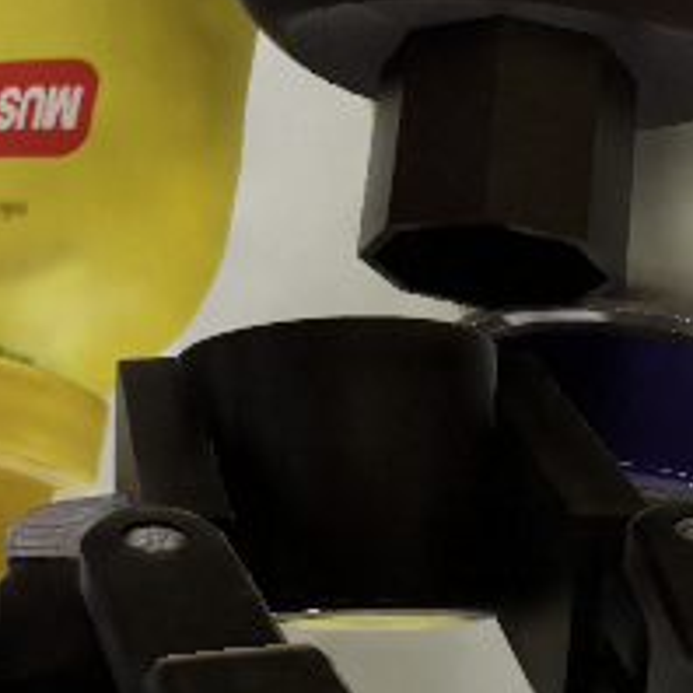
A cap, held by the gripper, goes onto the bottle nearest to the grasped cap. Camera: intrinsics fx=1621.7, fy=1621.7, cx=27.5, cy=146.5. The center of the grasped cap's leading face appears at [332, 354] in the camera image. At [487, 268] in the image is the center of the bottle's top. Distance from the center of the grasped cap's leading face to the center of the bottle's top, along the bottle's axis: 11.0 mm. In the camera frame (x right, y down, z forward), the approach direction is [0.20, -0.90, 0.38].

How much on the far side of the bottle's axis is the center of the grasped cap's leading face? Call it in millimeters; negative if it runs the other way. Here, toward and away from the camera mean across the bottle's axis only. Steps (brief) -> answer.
Leading end at [332, 354], bottle at [487, 268]
Gap along the axis ≈ 11.0 mm
Pushed straight on, it lands at [345, 253]
Its miss has a component of 3.5 px away from the camera
Scale that way ≈ 3.44 px/mm
Offset = 3.5 / 3.44 = 1.0 mm
Answer: +1.0
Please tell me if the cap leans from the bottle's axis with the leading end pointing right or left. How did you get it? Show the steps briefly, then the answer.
Leading end at [332, 354]
20 mm back along its center line: [348, 555]
If it were straight, that would be at [306, 549]
The difference has a component of 41.8 px right
At about 10.49 px/mm, that's 41.8 / 10.49 = 4.0 mm
Its back end leans asin(4.0 / 20) = 12° that way, so its leading end points left
Answer: Left
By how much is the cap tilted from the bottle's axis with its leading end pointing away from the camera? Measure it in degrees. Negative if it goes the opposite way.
-4
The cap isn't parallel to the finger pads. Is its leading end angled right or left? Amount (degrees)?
0°
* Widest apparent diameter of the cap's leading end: 318 px
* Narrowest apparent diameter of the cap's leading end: 71 px
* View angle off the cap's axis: 77°
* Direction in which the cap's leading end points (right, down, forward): [-0.01, -0.94, 0.35]
